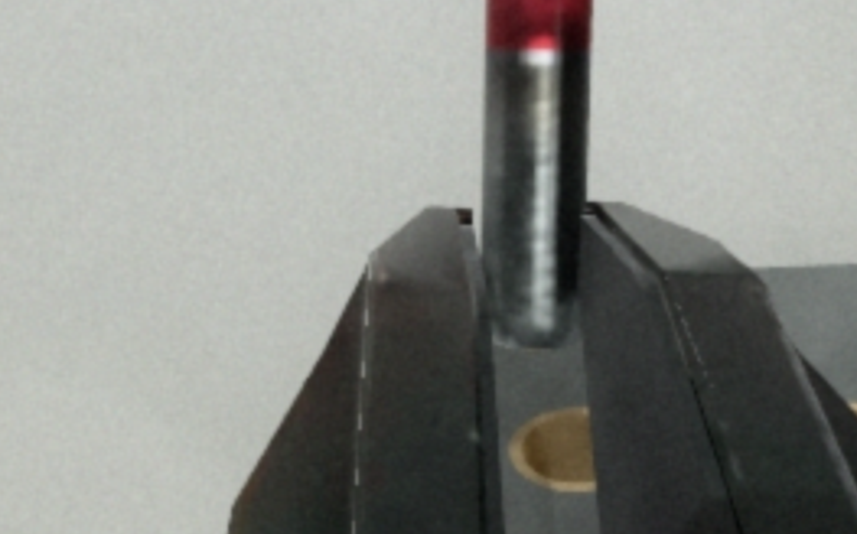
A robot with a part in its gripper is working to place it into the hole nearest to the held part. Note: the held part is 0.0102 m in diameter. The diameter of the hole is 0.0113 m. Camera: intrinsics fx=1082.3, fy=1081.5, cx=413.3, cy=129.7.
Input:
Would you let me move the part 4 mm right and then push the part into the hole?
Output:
Not yet. Swing the part's rear end 6 deg left and 13 deg towards the camera, pivoting on its leading end. Then make that move, and guide it straight in.

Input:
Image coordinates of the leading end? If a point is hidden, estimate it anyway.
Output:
[530, 338]

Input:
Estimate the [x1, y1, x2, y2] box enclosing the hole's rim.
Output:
[521, 414, 632, 482]

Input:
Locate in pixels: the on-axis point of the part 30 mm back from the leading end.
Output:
[537, 37]

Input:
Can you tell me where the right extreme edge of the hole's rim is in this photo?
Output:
[632, 444]

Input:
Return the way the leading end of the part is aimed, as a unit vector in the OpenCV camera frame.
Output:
[-0.01, 0.99, 0.12]

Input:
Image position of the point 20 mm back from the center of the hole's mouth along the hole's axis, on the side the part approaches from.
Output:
[563, 275]

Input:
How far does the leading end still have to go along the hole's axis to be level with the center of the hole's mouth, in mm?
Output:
13 mm

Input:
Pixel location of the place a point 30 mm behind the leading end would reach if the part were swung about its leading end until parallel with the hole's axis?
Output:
[503, 50]

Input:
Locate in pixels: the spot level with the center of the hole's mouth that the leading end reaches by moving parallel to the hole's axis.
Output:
[540, 449]
